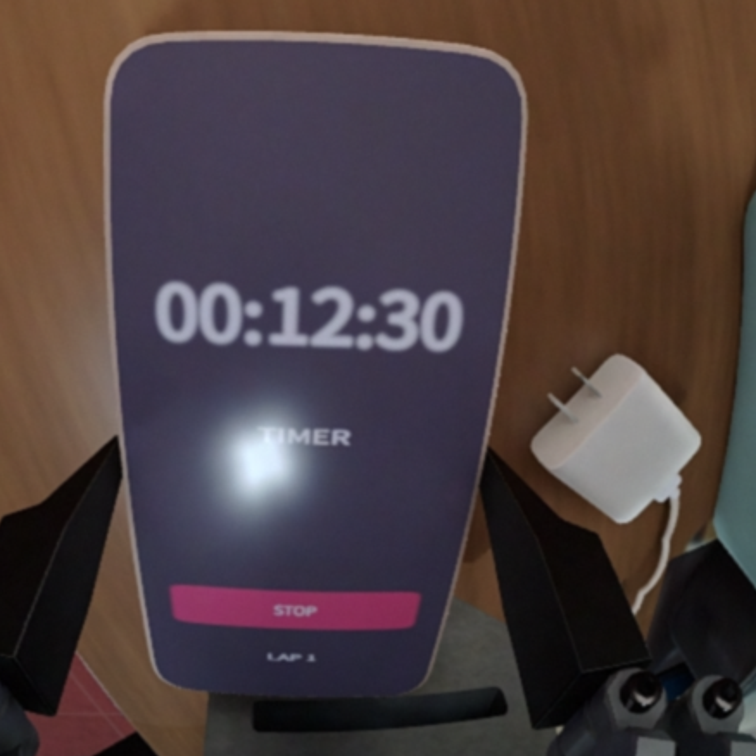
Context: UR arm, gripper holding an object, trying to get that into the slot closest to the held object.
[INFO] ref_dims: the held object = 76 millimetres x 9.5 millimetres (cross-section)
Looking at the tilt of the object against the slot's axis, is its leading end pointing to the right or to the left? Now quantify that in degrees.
Right, 1°
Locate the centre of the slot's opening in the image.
x=383, y=713
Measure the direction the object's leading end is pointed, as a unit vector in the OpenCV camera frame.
[-0.03, 0.96, 0.28]
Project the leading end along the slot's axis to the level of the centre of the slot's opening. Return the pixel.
x=288, y=709
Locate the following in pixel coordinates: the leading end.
x=290, y=687
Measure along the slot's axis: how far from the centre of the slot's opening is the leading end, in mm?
13 mm
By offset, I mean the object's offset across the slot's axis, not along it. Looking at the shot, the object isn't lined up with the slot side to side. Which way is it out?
Left
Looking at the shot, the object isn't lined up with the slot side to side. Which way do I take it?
Right
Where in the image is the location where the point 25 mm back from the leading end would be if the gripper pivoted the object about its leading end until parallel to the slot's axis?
x=294, y=635
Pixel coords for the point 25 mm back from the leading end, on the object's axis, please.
x=293, y=632
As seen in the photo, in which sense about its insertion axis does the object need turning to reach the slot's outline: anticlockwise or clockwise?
anticlockwise
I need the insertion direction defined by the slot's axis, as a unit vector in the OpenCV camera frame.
[-0.04, 0.94, 0.33]
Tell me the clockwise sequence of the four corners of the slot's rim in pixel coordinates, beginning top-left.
x=251, y=700, x=500, y=685, x=510, y=714, x=250, y=731
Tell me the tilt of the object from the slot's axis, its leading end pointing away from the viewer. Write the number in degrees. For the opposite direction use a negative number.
-3
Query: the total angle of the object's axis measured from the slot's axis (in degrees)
3°
